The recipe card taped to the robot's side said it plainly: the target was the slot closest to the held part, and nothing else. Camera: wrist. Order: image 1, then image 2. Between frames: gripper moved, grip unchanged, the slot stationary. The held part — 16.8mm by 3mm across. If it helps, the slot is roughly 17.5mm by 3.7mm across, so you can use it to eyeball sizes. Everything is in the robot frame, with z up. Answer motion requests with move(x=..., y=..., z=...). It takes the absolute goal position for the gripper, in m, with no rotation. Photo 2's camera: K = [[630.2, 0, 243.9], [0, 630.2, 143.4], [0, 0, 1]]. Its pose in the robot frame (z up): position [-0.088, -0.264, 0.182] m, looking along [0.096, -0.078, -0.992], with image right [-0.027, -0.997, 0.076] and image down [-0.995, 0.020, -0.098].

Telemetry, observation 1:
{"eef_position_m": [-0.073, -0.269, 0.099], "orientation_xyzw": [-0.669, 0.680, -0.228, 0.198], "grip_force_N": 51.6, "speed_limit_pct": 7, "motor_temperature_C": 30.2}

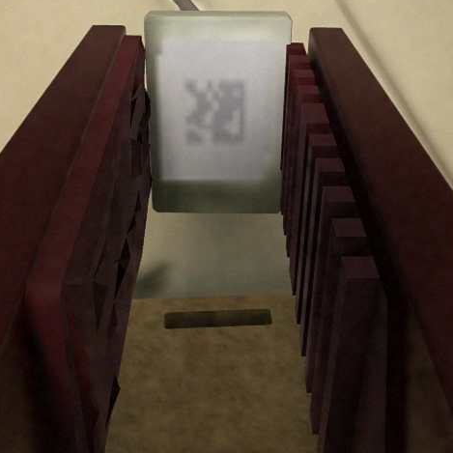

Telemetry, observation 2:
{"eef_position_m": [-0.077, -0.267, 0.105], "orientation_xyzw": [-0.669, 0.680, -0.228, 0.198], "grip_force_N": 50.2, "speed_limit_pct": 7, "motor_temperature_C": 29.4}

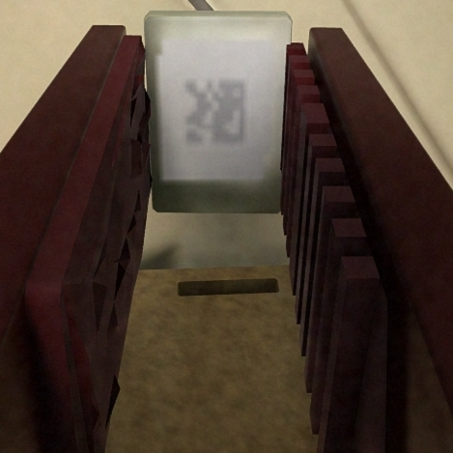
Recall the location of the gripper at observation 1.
[-0.073, -0.269, 0.099]
